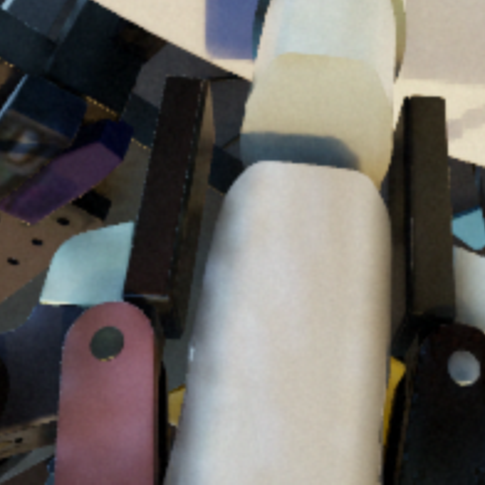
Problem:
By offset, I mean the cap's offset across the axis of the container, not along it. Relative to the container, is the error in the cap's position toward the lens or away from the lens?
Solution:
Away from the lens

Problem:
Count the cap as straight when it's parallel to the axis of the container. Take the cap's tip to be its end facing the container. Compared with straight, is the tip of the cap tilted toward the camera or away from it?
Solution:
The tip is tilted 9.5° toward the camera.

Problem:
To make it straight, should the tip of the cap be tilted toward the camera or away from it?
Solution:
The tip should be tilted 9.5° away from the camera.
